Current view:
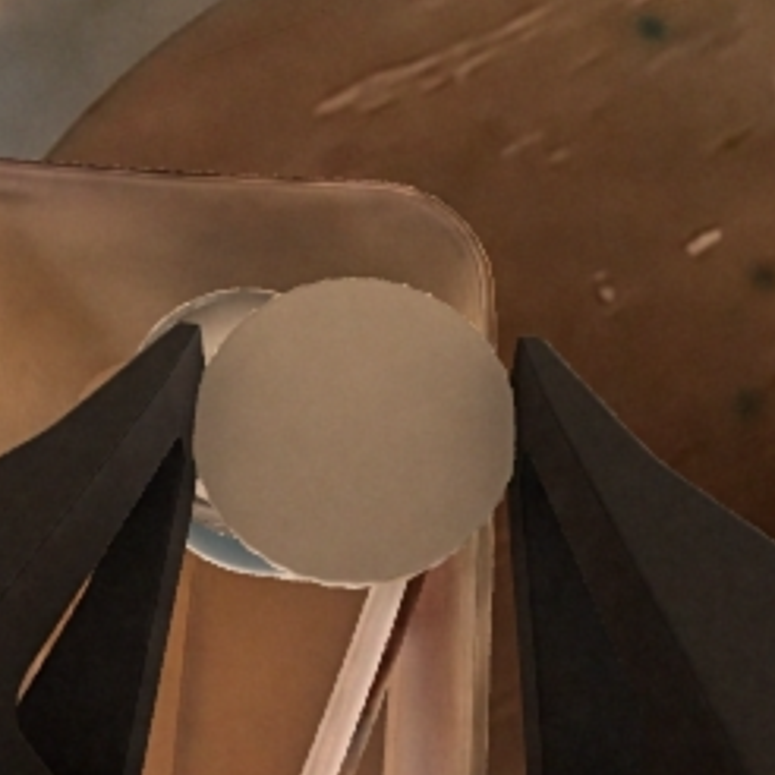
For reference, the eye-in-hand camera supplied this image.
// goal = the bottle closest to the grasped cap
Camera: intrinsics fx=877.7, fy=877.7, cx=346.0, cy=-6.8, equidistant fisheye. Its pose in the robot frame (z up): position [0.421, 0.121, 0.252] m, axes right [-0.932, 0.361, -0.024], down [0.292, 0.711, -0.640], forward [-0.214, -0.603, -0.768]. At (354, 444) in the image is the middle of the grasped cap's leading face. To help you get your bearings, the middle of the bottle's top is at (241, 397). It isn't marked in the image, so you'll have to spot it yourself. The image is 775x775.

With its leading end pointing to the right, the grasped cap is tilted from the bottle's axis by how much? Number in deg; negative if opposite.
-1
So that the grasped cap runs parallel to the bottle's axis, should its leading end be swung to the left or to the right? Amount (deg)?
right, 1°
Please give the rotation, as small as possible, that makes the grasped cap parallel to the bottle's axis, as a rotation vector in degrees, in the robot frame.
[-1, 1, 0]
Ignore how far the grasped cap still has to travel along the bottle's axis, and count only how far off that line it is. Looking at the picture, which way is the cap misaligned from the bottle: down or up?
Down
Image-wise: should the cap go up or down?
Up
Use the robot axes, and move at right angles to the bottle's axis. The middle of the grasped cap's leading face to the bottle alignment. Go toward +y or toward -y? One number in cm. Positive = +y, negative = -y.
-1.2
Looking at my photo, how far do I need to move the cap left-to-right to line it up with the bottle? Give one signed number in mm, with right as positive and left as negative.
-16 mm
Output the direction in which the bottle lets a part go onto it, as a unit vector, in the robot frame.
[0.00, 0.00, -1.00]
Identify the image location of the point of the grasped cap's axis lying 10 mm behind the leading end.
(354, 429)
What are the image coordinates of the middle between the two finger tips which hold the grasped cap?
(357, 368)
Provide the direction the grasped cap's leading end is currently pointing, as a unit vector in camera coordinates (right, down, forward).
[0.01, 0.65, 0.76]
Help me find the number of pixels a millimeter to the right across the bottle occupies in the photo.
7.0
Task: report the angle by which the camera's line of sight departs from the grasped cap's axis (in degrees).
11°
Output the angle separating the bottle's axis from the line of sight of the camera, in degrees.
15°
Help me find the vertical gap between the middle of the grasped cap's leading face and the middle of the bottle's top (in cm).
0.1 cm
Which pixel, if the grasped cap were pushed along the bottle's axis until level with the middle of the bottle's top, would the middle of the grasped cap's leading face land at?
(354, 446)
